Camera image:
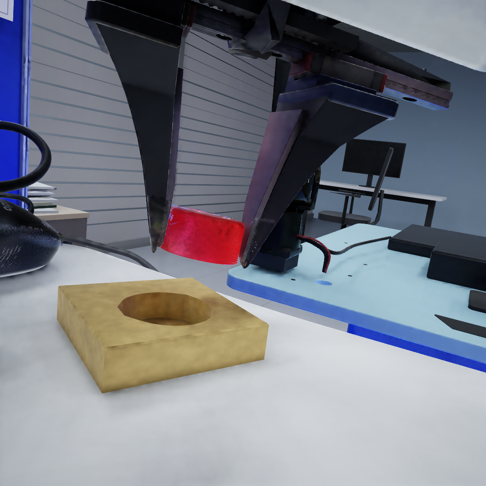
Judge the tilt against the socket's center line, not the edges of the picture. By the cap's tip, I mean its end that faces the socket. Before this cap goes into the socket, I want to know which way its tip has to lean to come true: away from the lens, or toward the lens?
Away from the lens
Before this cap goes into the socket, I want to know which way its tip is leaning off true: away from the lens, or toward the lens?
Toward the lens
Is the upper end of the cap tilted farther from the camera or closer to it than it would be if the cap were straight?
farther
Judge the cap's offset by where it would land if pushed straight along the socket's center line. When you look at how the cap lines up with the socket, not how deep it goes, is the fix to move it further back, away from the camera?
No
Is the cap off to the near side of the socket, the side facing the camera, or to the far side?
far
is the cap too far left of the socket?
no
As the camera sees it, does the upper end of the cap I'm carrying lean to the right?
Yes
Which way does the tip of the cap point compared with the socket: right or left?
Left
